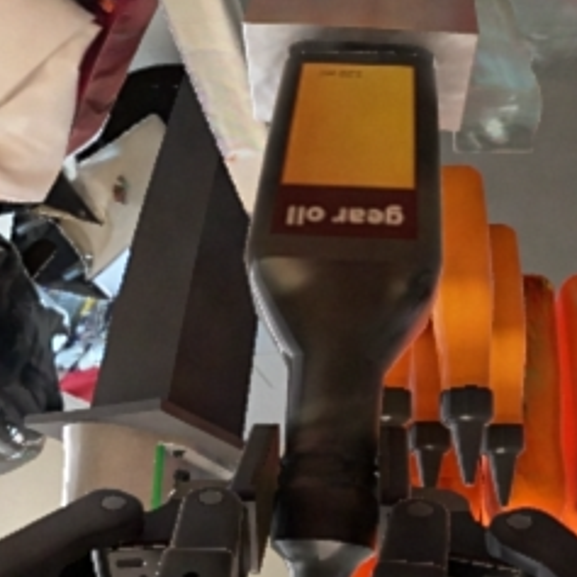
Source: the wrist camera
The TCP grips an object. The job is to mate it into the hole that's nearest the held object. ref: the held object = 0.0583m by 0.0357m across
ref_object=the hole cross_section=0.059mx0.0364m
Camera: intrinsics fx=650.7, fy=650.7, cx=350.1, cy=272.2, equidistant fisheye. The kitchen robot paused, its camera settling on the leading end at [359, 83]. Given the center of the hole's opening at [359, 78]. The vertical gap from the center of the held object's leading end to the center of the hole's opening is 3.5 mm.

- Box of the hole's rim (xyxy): [281, 39, 439, 115]
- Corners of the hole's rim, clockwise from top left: [281, 39], [439, 47], [429, 115], [286, 108]
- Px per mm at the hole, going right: 2.6
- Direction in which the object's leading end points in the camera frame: [0.06, -0.82, 0.57]
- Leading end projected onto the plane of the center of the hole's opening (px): [359, 78]
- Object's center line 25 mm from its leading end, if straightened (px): [356, 129]

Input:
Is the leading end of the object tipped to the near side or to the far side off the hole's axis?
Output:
Far side

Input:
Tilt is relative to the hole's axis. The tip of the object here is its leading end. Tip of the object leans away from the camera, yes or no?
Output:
Yes

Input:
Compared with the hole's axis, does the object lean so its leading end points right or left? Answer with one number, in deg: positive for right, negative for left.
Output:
0

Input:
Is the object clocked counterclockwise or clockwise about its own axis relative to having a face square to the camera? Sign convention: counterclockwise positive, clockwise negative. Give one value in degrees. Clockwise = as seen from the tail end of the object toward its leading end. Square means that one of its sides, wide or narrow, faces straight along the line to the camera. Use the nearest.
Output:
4

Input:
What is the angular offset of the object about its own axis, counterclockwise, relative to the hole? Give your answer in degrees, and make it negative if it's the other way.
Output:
2
